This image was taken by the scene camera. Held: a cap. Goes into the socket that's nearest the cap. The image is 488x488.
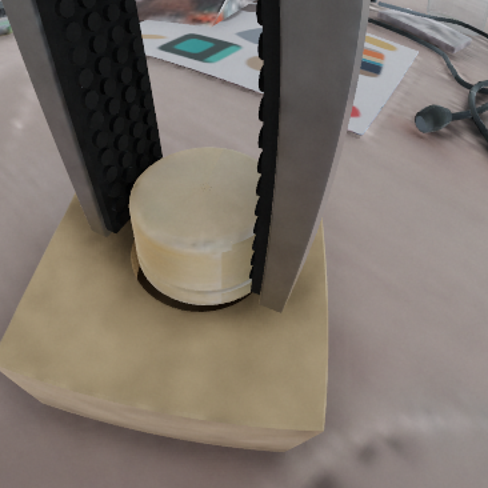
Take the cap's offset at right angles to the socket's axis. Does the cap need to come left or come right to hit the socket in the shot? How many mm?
Left, 2 mm
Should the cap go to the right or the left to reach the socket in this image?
The left
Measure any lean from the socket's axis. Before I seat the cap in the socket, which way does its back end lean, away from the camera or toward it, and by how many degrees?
Away from the camera, by 3 degrees.
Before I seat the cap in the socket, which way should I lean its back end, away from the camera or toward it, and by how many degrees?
Toward the camera, by 3 degrees.
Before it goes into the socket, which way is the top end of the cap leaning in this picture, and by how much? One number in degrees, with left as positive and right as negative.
2°
